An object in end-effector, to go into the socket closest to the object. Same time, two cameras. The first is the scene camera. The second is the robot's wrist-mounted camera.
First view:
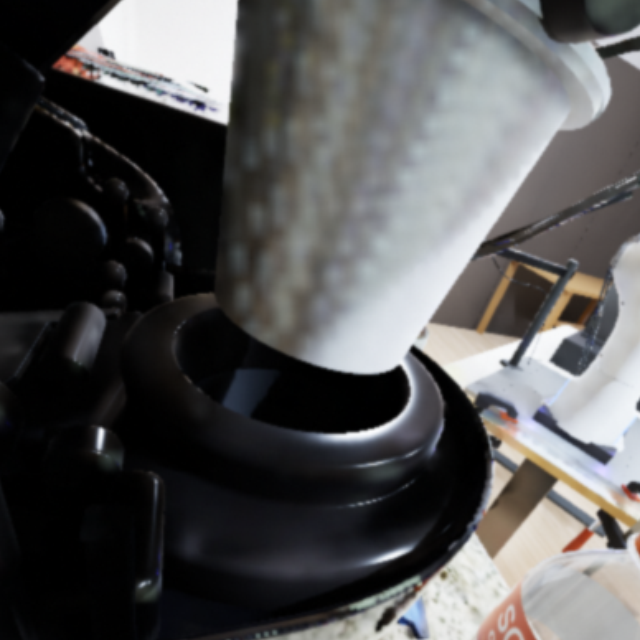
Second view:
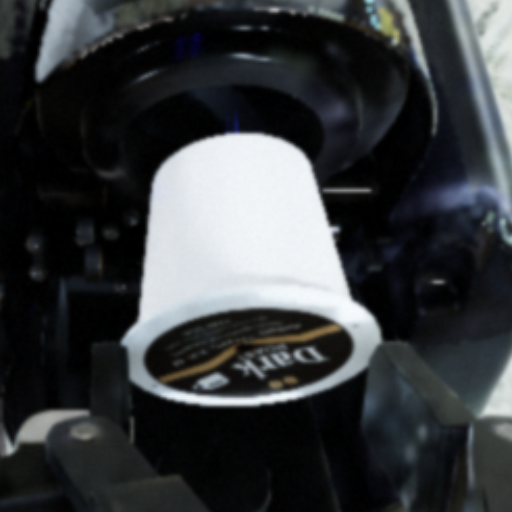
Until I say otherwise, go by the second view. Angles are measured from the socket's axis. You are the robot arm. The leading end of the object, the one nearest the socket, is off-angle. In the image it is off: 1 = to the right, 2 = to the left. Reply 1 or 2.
2
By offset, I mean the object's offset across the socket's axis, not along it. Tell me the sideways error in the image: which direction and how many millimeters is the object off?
Right, 2 mm
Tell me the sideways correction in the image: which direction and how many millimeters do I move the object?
Left, 2 mm
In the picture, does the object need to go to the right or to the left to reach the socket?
It needs to go to the left.
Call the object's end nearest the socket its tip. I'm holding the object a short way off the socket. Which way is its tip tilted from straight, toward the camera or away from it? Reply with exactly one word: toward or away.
away
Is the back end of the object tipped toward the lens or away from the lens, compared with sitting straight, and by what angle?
Toward the lens, 5°
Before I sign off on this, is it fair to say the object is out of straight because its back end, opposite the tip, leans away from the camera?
No
